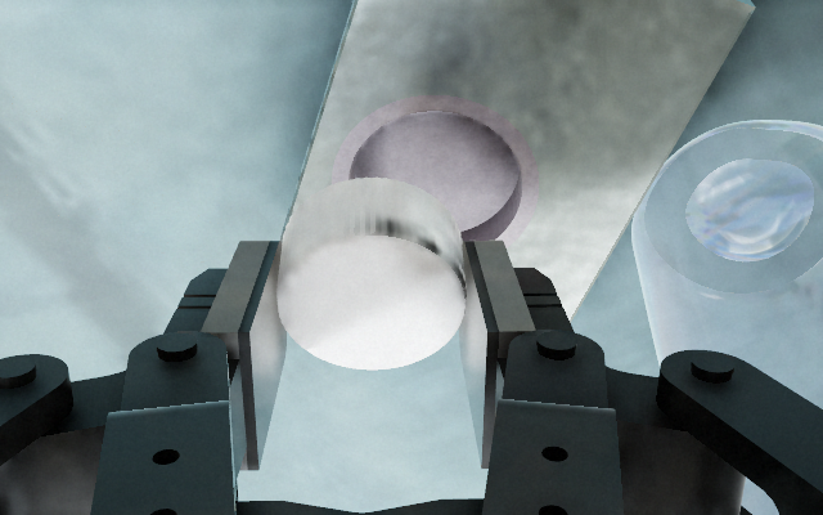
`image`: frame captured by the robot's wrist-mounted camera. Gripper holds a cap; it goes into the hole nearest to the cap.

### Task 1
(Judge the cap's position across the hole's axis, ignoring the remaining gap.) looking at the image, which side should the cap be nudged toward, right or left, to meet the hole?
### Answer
right
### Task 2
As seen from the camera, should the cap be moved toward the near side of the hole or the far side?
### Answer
far
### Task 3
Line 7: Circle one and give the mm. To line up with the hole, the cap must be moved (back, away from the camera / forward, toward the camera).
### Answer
Back, away from the camera, 5.9 mm
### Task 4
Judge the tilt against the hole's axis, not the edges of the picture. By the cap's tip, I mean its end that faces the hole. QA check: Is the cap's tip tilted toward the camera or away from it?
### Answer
The tip is tilted 5° toward the camera.
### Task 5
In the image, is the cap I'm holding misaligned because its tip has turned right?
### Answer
No
